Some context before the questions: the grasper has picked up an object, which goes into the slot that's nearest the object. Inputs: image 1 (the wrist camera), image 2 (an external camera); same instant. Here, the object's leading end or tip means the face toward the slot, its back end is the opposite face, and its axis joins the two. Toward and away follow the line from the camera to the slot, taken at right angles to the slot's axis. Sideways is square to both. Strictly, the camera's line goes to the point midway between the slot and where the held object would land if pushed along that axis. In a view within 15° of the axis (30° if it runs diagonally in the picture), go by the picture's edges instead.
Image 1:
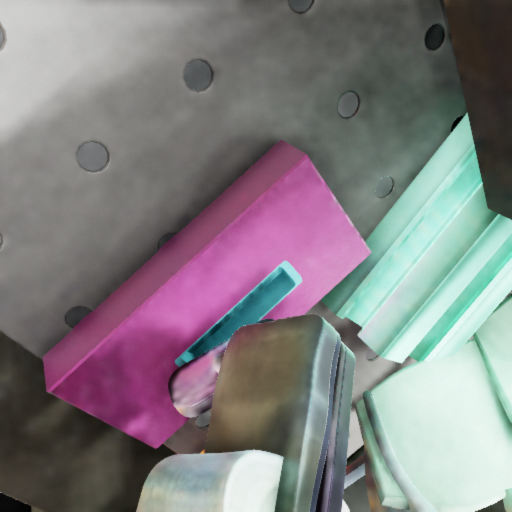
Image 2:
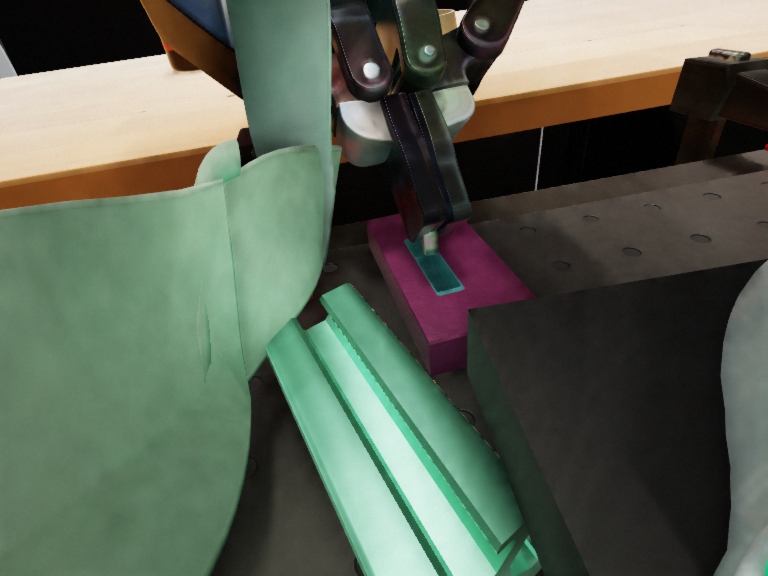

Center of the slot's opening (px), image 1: [239, 320]
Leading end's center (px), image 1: [222, 348]
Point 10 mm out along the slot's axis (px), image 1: [258, 346]
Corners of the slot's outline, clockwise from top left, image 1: [180, 357], [280, 265], [297, 284], [200, 372]
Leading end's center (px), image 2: [427, 240]
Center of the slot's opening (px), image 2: [431, 262]
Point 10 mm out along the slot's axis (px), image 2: [430, 234]
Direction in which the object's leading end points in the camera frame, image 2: [0.11, 0.85, 0.52]
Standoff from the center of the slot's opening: 4.3 mm
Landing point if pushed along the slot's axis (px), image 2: [427, 251]
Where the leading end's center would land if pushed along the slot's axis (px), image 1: [215, 337]
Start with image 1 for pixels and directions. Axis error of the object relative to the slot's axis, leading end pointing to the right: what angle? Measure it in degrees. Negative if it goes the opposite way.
5
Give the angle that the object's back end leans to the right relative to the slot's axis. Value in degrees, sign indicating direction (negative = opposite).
-5
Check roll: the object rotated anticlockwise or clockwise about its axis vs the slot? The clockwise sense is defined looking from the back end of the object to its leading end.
Clockwise
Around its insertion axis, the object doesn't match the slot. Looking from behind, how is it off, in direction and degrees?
Clockwise by 12°
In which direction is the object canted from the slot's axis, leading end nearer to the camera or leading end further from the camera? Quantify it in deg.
0°
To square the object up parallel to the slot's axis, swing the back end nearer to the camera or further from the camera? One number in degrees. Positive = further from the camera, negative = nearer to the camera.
0
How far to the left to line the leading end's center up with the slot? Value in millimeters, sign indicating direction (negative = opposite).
-6.6
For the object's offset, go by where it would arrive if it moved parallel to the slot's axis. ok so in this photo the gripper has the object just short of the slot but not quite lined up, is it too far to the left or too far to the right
too far to the left
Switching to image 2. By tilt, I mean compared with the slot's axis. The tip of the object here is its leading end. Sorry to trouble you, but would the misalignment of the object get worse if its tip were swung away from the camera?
No
